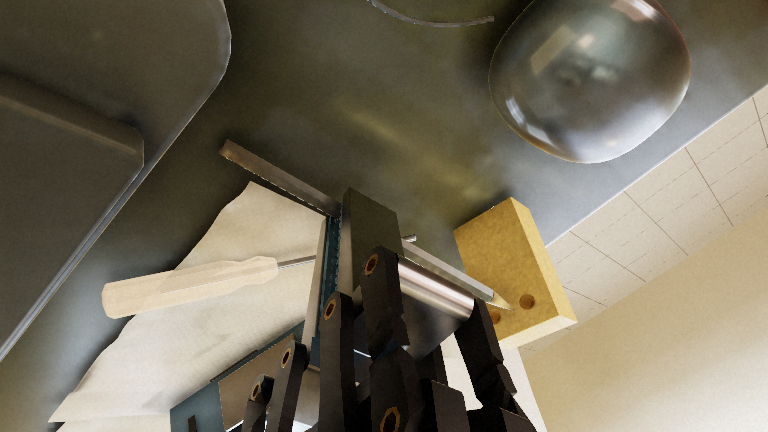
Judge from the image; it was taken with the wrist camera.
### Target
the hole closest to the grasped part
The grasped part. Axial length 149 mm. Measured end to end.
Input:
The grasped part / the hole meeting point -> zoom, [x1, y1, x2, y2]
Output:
[450, 250, 550, 350]
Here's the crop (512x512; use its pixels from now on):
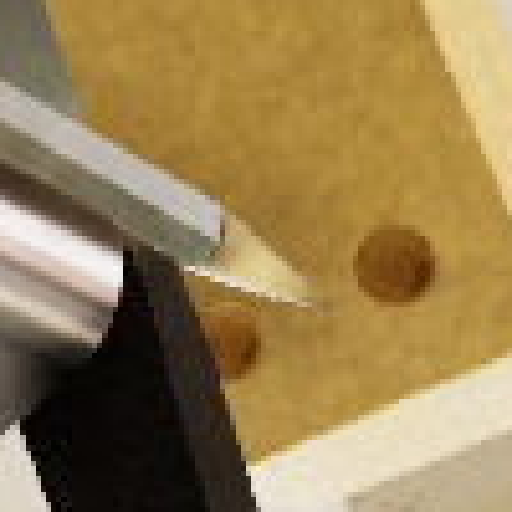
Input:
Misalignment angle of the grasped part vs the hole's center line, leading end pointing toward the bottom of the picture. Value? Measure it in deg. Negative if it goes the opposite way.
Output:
8
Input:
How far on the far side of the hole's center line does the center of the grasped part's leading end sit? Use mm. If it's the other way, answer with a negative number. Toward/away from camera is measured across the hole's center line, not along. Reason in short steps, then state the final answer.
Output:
Leading end at [327, 308], hole at [394, 264]
Gap along the axis ≈ 4.6 mm
Pushed straight in, it lands at [350, 316]
Its miss has a component of 24.7 px to the far side
Scale that way ≈ 9.98 px/mm
Offset = 24.7 / 9.98 = 2.5 mm
Answer: 2.5
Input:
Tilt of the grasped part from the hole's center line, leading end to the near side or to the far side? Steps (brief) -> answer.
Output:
If it were straight, the grasped part would be seen about 28° from end-on
It's seen about 52° from end-on
Its rear end leans 52 - 28 = 24° to the far side, so its leading end points to the near side
Answer: near side
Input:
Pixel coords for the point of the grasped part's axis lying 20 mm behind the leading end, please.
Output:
[166, 218]
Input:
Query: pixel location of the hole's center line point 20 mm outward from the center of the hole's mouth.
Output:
[291, 224]
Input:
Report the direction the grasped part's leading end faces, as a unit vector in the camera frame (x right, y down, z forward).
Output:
[0.82, 0.47, 0.33]
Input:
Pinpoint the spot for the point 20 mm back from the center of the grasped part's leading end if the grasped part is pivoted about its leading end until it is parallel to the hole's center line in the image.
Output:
[220, 271]
